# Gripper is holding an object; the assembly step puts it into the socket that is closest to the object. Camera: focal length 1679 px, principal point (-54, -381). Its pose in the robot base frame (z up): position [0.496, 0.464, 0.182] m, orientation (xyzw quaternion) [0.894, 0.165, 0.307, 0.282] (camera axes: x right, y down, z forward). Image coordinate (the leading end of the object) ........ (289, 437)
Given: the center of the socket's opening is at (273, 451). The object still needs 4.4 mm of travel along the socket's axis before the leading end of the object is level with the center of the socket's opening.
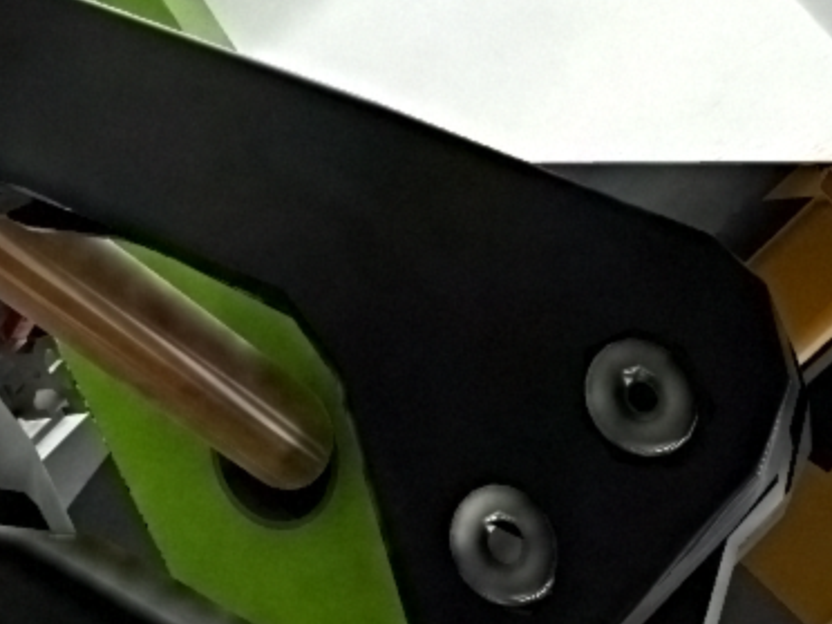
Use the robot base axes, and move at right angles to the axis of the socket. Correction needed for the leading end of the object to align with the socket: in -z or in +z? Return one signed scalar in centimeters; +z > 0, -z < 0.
-0.10
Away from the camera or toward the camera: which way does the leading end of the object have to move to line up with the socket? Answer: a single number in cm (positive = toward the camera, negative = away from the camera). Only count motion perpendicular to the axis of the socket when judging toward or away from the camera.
-0.46
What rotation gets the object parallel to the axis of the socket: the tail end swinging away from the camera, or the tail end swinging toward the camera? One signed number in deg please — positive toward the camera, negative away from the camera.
0
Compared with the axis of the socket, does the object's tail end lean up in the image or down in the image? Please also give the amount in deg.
Up, 12°
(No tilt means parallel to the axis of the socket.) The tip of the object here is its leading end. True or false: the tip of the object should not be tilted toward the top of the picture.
False
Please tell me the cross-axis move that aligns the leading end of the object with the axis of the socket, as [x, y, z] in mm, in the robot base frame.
[-1.9, -4.7, -1.0]
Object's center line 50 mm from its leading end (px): (164, 345)
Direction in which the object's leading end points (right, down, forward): [0.50, 0.58, 0.64]
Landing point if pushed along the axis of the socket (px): (299, 438)
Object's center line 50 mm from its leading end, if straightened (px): (159, 421)
